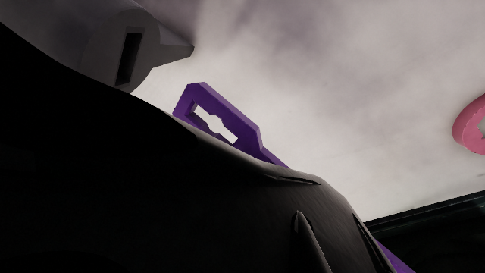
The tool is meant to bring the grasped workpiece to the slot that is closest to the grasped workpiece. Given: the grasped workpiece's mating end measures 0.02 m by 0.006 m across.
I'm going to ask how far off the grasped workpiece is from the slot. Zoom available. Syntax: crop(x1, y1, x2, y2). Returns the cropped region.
crop(50, 0, 290, 240)
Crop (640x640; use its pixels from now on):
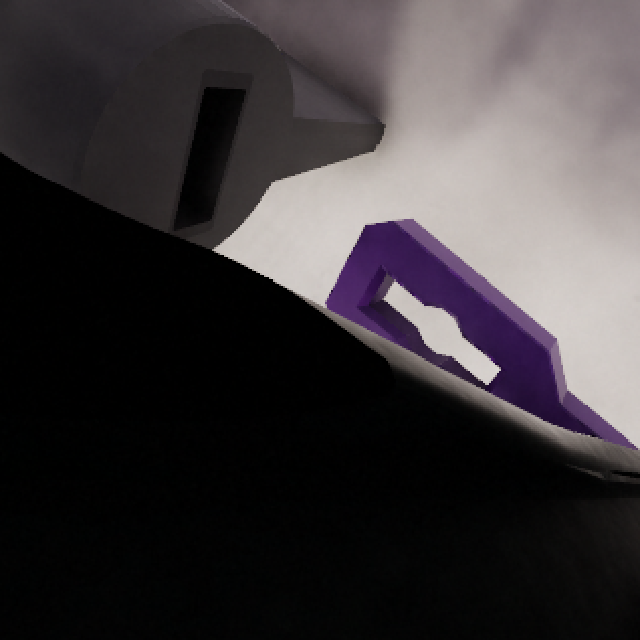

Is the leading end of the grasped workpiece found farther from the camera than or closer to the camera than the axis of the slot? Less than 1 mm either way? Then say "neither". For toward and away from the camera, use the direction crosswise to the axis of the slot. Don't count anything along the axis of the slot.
Closer

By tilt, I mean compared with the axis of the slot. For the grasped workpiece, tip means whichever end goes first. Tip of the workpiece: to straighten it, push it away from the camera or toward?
Toward

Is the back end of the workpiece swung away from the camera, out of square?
No

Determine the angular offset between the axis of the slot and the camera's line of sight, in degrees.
60.2

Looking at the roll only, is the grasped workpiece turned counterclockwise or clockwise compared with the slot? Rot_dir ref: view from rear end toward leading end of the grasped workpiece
Clockwise

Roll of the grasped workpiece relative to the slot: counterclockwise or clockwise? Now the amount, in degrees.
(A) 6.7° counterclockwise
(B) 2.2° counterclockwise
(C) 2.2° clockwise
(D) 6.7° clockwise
C

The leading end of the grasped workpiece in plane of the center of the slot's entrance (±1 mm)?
No

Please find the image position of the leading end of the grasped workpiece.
(355, 262)

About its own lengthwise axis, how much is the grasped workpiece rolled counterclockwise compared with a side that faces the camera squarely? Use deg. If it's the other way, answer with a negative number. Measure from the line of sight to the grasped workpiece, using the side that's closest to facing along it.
29.1

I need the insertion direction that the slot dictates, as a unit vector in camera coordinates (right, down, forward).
[-0.82, -0.55, -0.16]

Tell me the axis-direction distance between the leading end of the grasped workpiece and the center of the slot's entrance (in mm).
25.7

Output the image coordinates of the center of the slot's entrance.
(208, 162)

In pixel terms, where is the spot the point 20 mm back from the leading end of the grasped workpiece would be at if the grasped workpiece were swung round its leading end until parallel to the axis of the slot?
(469, 338)

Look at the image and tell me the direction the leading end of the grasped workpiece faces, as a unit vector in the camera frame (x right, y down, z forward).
[-0.77, -0.64, -0.01]

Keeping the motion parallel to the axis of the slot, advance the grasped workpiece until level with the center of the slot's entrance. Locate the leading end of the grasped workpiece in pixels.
(192, 153)

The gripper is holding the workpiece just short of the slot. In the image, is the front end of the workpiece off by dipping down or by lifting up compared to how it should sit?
up

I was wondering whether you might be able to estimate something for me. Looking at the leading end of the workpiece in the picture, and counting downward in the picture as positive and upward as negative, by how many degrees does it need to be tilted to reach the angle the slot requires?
+6.1°

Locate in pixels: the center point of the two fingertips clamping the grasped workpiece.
(634, 511)
